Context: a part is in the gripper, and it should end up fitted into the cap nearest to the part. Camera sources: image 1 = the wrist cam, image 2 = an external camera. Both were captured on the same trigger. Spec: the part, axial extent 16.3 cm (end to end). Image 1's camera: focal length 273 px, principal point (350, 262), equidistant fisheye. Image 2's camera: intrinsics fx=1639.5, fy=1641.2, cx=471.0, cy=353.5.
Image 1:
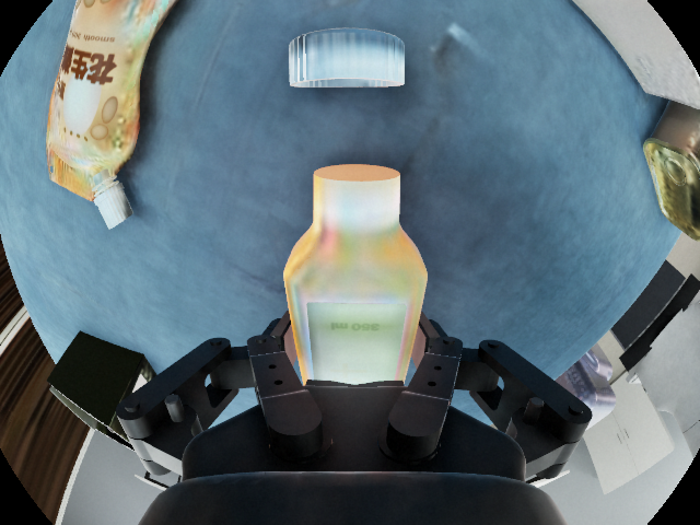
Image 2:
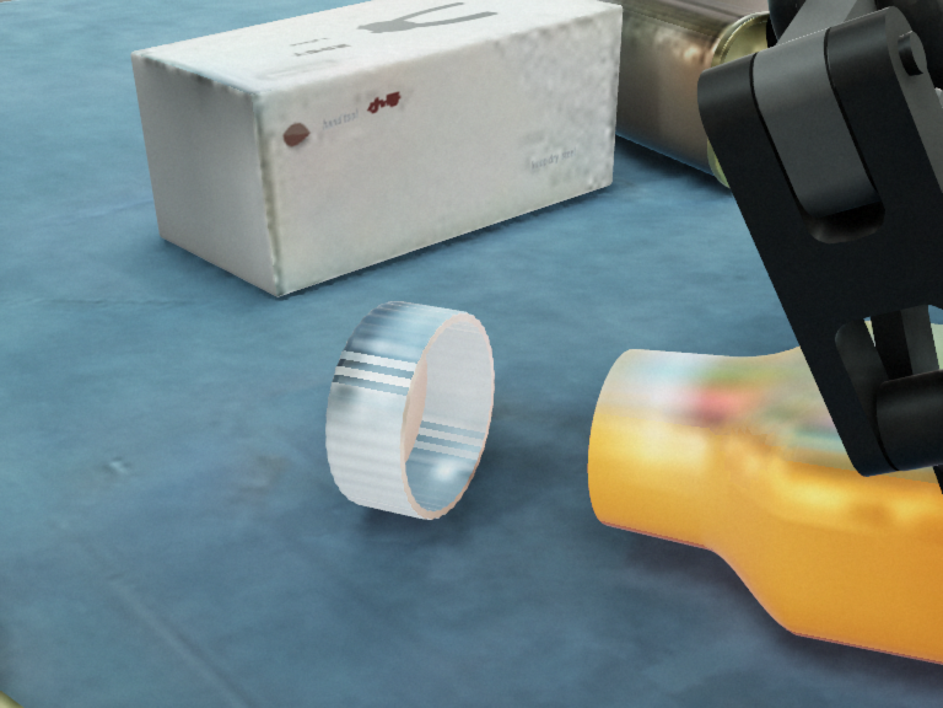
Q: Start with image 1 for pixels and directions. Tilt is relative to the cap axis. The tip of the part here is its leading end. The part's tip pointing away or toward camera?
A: away
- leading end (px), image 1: (356, 171)
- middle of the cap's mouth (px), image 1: (347, 83)
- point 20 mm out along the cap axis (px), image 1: (347, 135)
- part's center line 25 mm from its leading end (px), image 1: (356, 230)
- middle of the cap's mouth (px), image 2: (449, 416)
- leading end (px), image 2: (622, 437)
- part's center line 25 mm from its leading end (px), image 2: (753, 457)
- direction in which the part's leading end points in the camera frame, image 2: [-0.89, -0.12, 0.43]
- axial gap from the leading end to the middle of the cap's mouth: 34.0 mm
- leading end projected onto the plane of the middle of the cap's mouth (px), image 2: (458, 406)
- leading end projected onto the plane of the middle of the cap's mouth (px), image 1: (357, 83)
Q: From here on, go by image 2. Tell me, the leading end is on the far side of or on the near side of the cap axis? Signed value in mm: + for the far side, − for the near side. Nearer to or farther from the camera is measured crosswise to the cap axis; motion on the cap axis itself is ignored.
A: 2.9
